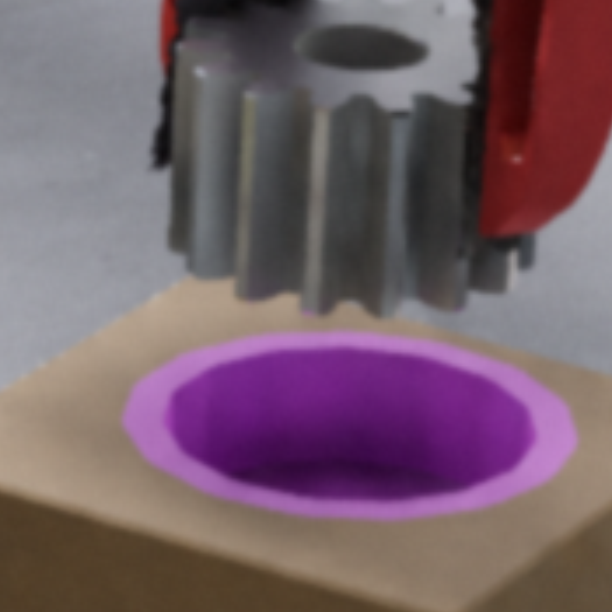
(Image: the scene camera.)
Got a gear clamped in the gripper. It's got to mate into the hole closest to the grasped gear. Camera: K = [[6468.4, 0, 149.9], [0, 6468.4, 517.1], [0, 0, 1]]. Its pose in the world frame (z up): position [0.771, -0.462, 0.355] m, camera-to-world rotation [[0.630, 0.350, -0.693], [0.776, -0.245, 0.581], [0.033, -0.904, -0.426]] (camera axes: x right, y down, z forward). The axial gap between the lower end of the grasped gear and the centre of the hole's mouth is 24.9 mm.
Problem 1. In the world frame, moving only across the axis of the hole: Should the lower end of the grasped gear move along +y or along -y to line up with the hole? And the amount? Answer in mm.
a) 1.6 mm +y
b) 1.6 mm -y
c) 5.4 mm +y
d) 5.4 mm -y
c
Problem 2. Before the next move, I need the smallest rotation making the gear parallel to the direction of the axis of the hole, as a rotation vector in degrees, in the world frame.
[1, 1, 0]
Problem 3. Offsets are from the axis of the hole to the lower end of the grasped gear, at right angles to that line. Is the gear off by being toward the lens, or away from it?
Toward the lens, 7.0 mm.
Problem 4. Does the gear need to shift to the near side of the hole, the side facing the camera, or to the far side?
far
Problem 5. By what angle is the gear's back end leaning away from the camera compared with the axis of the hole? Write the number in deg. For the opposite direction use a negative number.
1
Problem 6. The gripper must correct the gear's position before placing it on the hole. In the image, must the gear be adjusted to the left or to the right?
To the right
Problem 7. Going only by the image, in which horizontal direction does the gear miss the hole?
Leftward
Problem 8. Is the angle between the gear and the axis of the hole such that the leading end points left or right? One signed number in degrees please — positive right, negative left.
0
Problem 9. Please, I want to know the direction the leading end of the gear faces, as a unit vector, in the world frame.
[0.01, -0.02, -1.00]
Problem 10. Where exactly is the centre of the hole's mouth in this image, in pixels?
x=350, y=422
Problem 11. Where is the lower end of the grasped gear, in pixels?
x=350, y=250
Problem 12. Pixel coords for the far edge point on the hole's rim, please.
x=353, y=347
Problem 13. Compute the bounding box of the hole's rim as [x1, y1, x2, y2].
[163, 347, 534, 500]
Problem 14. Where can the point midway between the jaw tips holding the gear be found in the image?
x=338, y=173
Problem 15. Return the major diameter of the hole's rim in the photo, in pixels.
371 px
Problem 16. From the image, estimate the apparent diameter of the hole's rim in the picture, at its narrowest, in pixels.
152 px
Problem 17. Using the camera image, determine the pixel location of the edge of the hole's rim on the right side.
x=537, y=431
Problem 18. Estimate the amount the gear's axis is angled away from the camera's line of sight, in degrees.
68°
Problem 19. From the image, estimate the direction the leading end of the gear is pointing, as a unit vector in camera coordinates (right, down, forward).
[-0.04, 0.91, 0.41]
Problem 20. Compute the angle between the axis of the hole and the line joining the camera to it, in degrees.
66°
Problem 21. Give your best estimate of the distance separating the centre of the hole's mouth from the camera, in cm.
76.5 cm
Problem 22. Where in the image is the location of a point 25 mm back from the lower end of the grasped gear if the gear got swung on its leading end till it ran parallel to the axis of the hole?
x=360, y=48
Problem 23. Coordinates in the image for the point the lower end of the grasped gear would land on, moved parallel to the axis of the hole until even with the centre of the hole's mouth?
x=340, y=446
